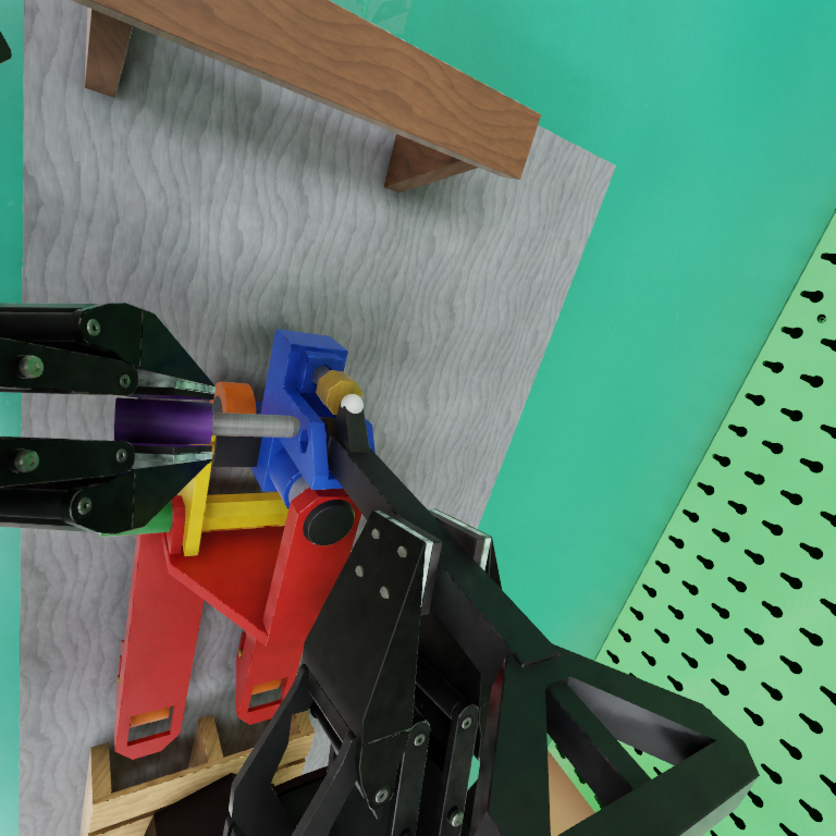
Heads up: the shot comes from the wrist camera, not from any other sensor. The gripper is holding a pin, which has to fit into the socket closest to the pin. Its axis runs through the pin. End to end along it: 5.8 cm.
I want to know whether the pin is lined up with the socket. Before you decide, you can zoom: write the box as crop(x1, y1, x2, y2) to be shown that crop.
crop(200, 340, 350, 490)
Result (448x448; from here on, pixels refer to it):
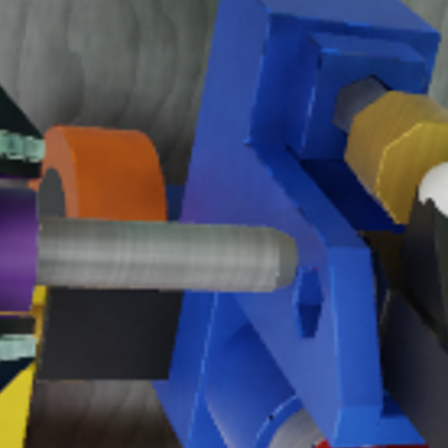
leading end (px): [290, 260]
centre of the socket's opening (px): [307, 301]
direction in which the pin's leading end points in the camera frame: [0.87, 0.04, 0.49]
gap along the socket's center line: 4 mm
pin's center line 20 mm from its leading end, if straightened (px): [125, 253]
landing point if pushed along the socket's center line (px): [317, 261]
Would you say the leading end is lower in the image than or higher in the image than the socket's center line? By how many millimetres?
higher, 5 mm
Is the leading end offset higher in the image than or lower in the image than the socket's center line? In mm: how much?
higher, 5 mm
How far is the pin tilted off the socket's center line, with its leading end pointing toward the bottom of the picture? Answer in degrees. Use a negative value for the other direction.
0
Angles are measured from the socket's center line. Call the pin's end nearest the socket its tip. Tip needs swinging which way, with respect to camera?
Away from the camera.
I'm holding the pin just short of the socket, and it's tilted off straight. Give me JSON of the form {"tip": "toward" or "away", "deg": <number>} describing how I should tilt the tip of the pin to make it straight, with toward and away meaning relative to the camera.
{"tip": "away", "deg": 4}
